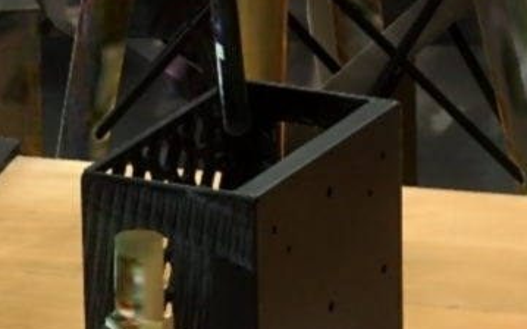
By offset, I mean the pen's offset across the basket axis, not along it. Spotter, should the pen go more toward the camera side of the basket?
Yes
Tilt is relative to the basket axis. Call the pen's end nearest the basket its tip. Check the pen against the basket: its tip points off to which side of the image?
Right
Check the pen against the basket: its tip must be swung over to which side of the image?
Left
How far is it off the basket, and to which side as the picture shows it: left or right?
1.2 mm to the right
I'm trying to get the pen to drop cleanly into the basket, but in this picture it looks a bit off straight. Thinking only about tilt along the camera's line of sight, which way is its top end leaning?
Toward the camera
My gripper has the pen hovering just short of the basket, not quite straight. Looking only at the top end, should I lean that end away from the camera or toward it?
Away from the camera.
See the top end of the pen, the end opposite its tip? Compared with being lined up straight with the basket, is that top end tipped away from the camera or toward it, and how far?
Toward the camera, 8 degrees.
